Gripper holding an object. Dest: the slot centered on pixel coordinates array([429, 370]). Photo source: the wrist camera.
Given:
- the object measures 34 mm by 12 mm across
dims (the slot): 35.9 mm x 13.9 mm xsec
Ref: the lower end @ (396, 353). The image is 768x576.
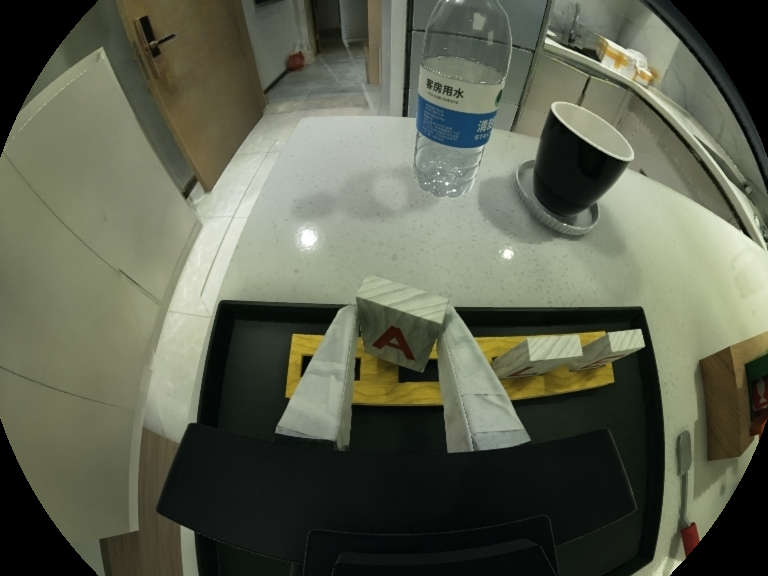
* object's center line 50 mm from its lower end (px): (401, 305)
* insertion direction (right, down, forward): [0.00, 0.46, 0.89]
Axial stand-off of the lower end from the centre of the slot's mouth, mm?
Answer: Hard to tell when looking along the axis: about 6 to 24 mm. A side view would help.
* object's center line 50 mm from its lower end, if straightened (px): (401, 322)
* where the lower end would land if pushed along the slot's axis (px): (395, 358)
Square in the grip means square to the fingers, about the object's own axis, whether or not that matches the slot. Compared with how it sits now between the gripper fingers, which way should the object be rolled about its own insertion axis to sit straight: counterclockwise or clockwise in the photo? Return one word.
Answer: counterclockwise
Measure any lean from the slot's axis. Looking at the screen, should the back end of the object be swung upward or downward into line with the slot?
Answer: downward
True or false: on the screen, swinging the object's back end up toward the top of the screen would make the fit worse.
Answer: True
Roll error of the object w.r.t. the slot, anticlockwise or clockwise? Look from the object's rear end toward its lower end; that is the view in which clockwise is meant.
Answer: clockwise
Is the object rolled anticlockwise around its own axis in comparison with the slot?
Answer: no
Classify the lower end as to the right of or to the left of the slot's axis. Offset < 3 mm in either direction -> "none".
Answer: left
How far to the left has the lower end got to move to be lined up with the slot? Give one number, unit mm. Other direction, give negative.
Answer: -19.6
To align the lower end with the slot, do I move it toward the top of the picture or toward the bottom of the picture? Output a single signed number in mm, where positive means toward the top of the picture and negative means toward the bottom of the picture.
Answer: -7.3
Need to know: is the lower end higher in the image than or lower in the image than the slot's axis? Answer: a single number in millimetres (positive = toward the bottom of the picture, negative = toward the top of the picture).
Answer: -7.3
